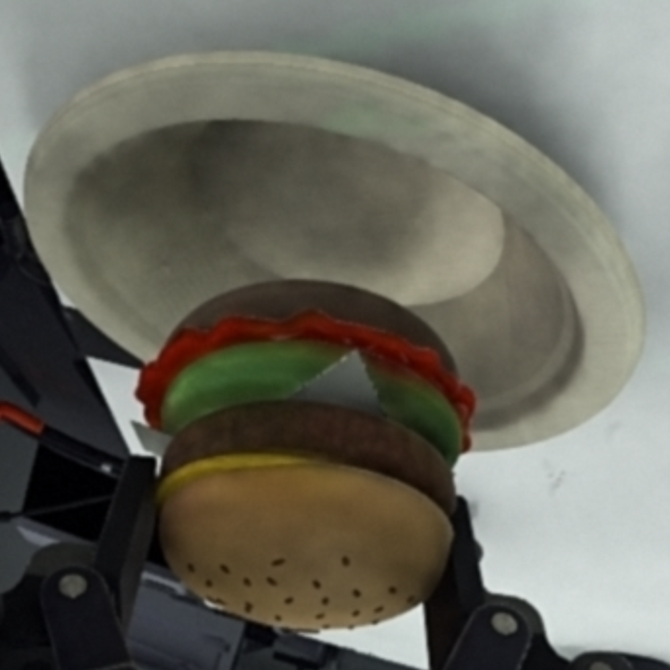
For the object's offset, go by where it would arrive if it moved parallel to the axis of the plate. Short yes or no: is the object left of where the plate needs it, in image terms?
No
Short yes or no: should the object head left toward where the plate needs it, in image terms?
Yes
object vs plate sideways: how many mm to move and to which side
2.5 mm, left
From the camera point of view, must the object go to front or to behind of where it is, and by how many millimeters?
To front, 8.1 mm
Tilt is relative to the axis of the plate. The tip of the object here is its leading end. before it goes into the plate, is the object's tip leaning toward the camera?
no
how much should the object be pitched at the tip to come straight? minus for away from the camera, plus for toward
+11°
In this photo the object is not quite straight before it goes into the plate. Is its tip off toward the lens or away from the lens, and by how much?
Away from the lens, 11°
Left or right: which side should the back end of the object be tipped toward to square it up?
Left
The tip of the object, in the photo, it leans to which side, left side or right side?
left
